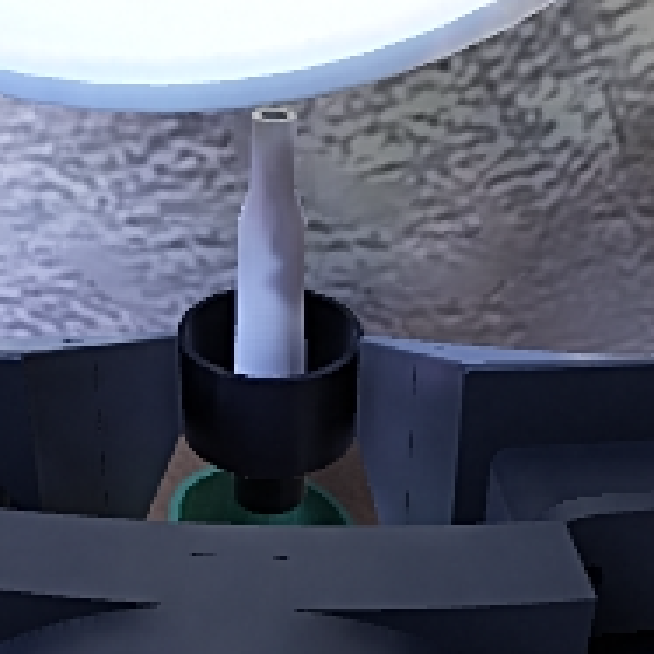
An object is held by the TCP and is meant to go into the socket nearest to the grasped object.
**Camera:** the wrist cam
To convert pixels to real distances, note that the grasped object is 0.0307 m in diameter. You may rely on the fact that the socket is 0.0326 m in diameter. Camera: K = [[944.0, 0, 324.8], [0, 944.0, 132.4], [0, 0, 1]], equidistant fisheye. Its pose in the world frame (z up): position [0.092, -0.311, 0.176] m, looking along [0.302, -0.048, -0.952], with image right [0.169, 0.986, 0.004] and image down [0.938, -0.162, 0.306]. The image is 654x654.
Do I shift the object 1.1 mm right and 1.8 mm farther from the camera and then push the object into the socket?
No. That move goes the wrong way. Swing the object's rear end 12° right and 3° farther from the camera, pivoting on its leading end. Move the object 1.1 mm right and 1.8 mm closer to the camera. Then guide it straight in.

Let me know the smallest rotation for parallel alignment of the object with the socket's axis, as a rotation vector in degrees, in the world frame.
[-1, -2, -12]

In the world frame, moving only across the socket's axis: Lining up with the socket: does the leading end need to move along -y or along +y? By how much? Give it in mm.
+y, 0.7 mm

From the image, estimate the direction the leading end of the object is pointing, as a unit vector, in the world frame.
[0.98, -0.21, -0.03]
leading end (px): (268, 490)
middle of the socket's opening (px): (265, 524)
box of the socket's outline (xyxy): [178, 468, 349, 586]
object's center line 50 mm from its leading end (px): (271, 249)
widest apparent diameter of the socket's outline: 174 px
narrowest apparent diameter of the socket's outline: 112 px
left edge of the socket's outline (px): (180, 498)
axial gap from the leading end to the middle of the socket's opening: 6.7 mm
